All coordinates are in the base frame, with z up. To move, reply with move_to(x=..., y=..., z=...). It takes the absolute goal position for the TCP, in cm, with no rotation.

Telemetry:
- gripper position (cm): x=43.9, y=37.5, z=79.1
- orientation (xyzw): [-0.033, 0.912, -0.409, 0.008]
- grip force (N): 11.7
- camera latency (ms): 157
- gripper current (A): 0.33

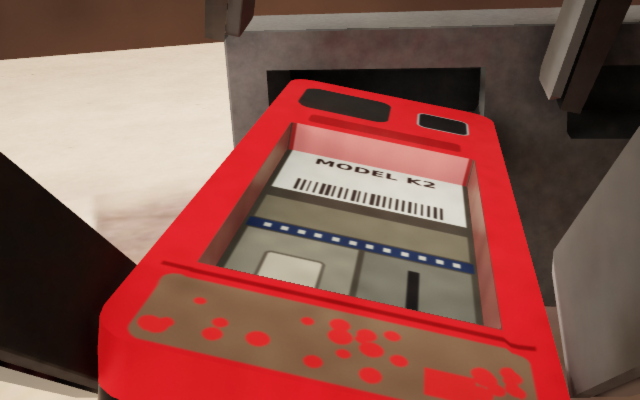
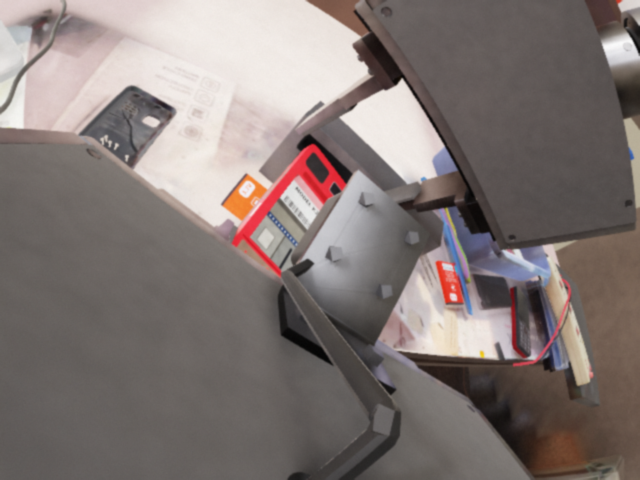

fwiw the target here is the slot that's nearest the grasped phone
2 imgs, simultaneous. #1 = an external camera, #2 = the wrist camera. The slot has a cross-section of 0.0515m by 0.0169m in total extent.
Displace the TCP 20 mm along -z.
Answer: move_to(x=43.9, y=37.5, z=77.1)
